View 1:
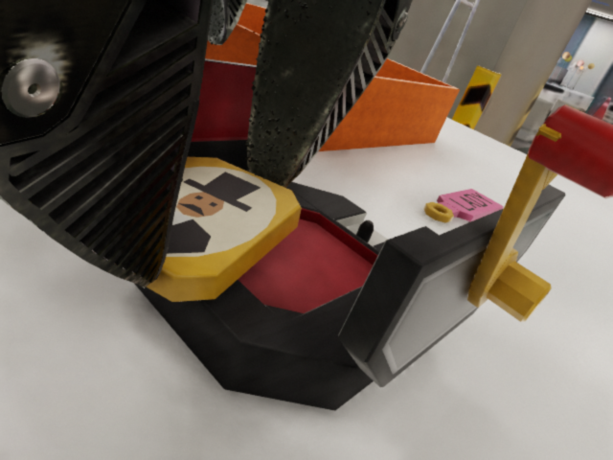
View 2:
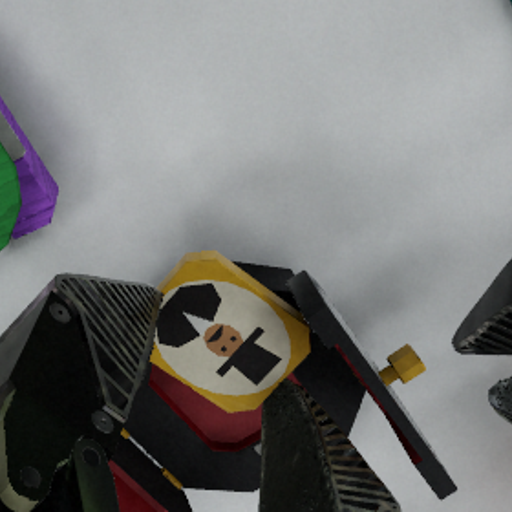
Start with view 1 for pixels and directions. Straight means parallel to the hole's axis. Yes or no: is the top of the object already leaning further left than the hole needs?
yes
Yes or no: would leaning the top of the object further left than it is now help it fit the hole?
no
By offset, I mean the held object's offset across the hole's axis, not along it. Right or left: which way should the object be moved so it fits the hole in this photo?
right
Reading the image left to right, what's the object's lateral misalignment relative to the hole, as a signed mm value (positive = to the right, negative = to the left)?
-27 mm
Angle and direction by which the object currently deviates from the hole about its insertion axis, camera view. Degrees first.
17° counterclockwise
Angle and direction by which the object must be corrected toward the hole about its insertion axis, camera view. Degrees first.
17° clockwise
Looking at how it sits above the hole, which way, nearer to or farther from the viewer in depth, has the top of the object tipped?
Toward the viewer
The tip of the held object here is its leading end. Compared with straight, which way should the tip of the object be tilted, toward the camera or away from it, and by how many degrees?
Toward the camera, 5°
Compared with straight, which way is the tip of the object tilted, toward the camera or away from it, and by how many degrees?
Away from the camera, 5°
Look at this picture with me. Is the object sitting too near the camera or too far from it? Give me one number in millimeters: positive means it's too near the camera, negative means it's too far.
+11 mm
